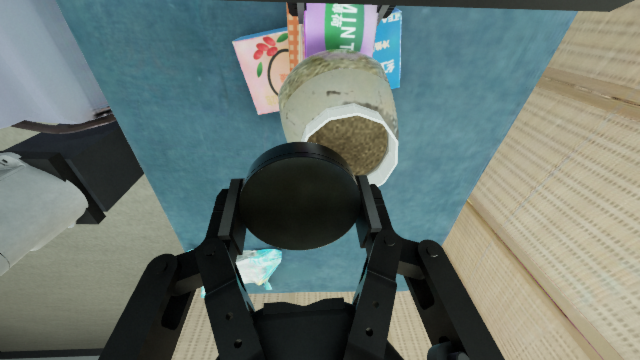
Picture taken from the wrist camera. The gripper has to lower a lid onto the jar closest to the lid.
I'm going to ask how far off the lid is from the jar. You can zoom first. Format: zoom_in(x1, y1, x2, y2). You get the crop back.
zoom_in(110, 0, 460, 350)
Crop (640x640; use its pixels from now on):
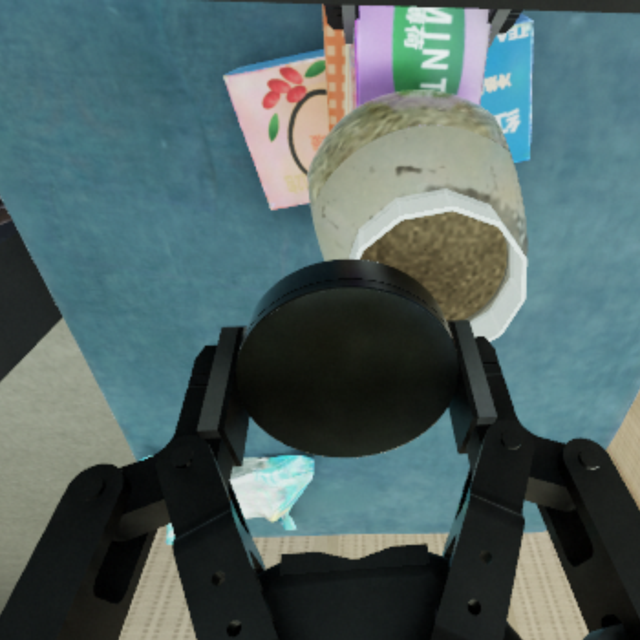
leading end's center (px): (349, 350)
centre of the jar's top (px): (436, 295)
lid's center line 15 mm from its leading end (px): (350, 380)
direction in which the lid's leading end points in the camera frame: [-0.09, -0.55, 0.83]
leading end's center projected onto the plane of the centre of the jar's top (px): (349, 336)
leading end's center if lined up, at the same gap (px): (439, 308)
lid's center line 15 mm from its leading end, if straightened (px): (347, 383)

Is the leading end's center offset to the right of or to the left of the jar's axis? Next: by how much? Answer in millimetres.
left, 29.5 mm

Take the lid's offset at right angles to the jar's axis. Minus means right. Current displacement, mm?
29.5 mm

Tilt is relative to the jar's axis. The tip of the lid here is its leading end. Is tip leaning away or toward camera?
away

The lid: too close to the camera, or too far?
Too far

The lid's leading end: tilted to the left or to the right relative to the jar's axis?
left

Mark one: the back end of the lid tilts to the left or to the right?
right
